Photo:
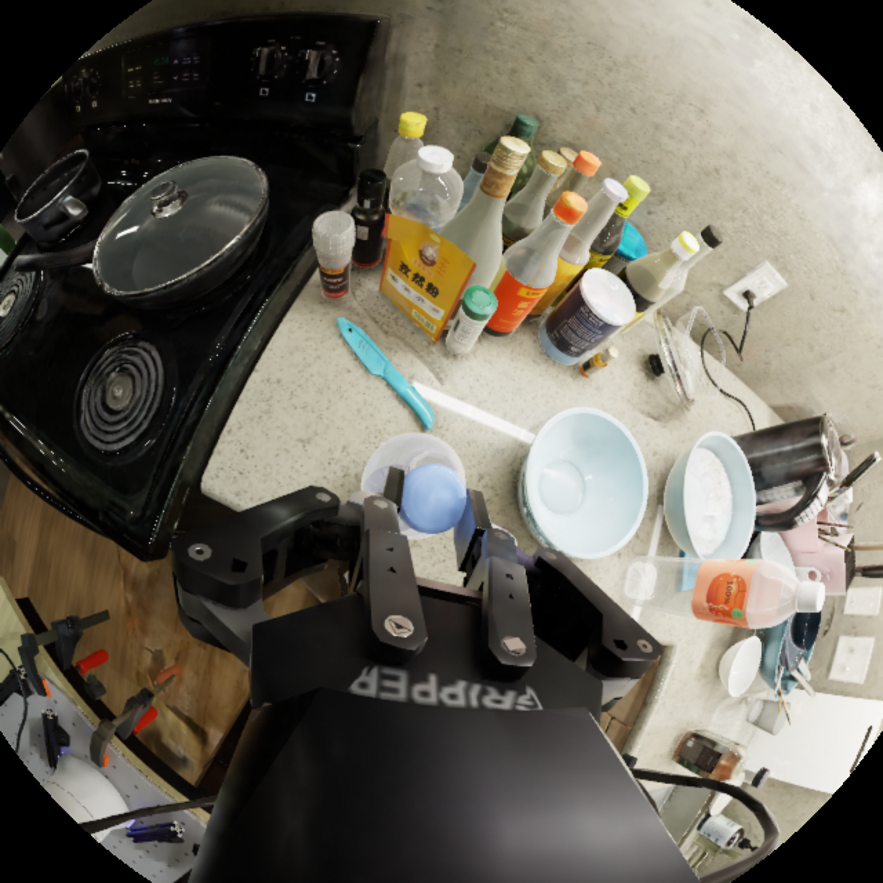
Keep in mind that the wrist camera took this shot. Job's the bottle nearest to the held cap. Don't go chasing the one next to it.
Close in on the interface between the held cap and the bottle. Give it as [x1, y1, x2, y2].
[360, 410, 520, 570]
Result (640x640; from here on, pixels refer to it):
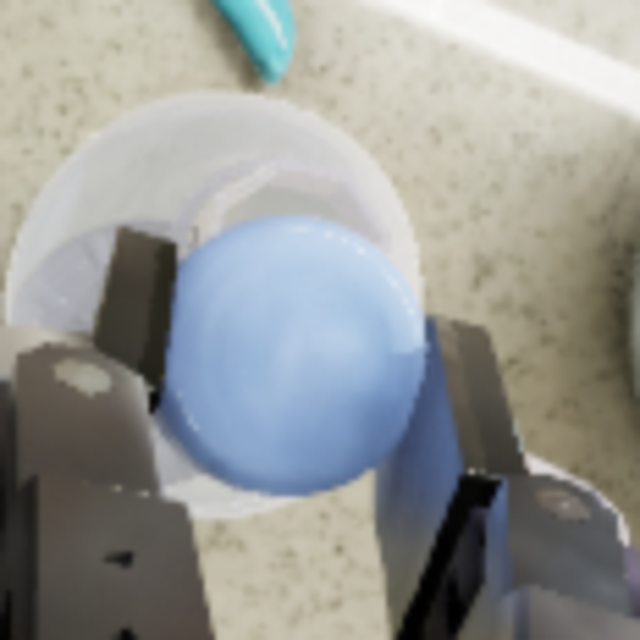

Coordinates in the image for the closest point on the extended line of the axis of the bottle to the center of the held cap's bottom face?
[333, 229]

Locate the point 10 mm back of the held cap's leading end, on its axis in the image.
[286, 356]

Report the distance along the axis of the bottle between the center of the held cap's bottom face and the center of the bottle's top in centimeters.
Hard to tell from nearly end-on: about 1.6 to 3.7 cm. A look from the side would help.

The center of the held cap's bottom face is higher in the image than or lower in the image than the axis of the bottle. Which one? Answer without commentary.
Lower

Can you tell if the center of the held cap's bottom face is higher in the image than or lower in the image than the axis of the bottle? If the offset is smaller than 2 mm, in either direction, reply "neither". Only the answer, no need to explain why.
Lower

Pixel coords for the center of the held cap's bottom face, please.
[273, 359]

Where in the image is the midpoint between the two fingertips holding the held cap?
[278, 353]

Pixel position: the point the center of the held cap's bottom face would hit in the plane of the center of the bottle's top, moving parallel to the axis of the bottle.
[244, 368]

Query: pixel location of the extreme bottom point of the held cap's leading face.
[272, 494]

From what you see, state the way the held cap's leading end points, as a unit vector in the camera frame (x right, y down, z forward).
[-0.18, 0.19, 0.97]

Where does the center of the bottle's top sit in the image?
[298, 252]

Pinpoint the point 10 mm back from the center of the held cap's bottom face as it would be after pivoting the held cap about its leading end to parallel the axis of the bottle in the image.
[289, 354]

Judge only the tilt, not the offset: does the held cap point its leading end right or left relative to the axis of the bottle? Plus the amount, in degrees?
2 deg right
